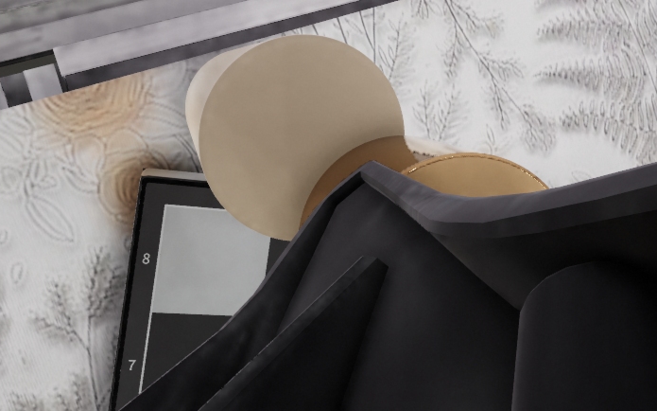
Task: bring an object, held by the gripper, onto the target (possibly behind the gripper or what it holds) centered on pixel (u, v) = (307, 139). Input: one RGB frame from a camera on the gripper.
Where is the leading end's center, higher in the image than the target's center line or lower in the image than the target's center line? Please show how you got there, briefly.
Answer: Leading end at (399,237), target at (307,139)
Gap along the axis ≈ 5.2 mm
Pushed straight on, it lands at (392,232)
Its miss has a component of 97.3 px toward the bottom of the picture
Scale that way ≈ 4.72 px/mm
Offset = 97.3 / 4.72 = 20.6 mm
Final answer: lower
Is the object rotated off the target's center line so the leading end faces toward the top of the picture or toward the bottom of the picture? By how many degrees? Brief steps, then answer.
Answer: Leading end at (399,237)
10 mm back along its center line: (414,248)
If it were straight, that would be at (415,248)
The difference has a component of 0.6 px toward the top of the picture
At about 5.07 px/mm, that's 0.6 / 5.07 = 0.1 mm
Its rear end leans asin(0.1 / 10) = 1° that way, so its leading end points toward the bottom of the picture
Final answer: down, 1°
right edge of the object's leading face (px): (493,230)
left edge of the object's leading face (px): (297,244)
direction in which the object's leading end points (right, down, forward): [-0.29, -0.04, 0.96]
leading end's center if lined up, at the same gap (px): (311,141)
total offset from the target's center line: 27.6 mm
